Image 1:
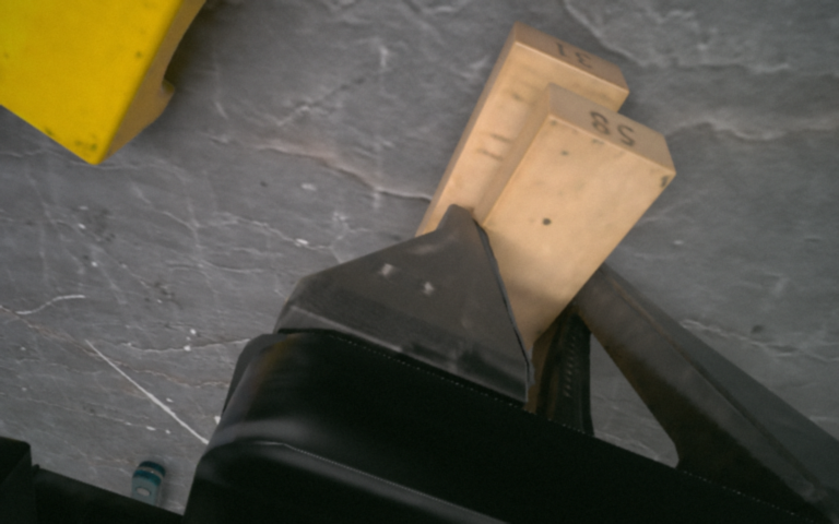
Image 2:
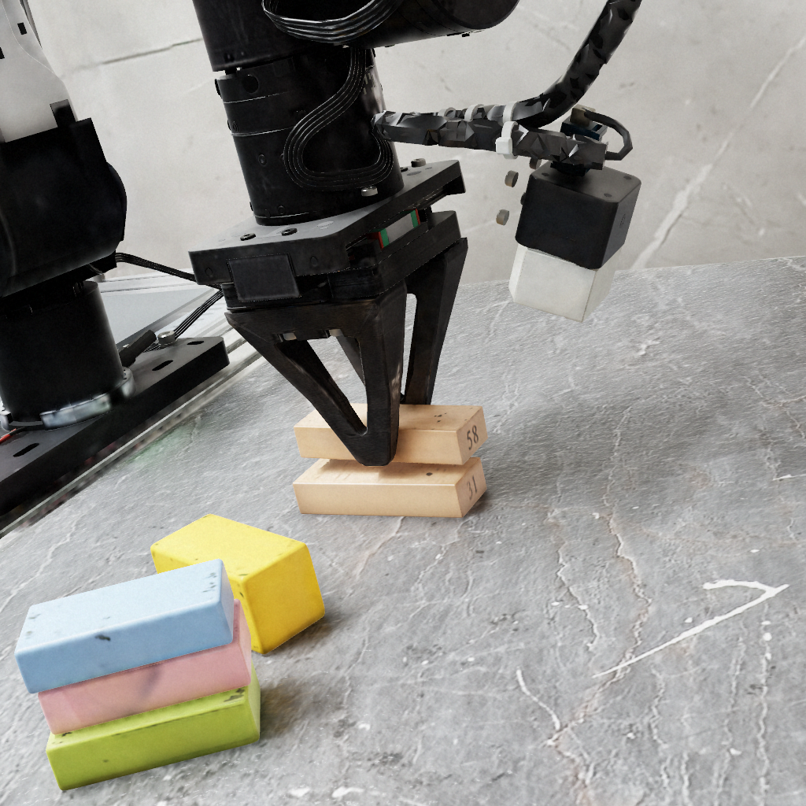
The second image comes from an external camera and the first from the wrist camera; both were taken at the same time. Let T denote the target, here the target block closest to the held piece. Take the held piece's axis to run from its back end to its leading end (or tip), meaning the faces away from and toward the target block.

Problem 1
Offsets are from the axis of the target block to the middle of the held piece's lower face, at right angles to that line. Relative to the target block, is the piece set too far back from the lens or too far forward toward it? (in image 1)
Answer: Too far back from the lens, 4.5 mm.
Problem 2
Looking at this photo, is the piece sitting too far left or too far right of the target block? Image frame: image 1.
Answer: It's sitting too far right.
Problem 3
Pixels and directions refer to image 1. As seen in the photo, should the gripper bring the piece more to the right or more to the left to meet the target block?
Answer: It should bring it more to the left.
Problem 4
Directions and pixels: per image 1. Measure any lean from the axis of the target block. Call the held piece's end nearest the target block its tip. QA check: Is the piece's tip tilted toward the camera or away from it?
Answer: The tip is tilted 2° toward the camera.
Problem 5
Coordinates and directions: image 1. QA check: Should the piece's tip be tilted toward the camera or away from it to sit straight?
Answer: The tip should be tilted 2° away from the camera.
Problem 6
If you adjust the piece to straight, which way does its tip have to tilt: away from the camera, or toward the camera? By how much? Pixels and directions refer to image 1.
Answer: Away from the camera, 2 degrees
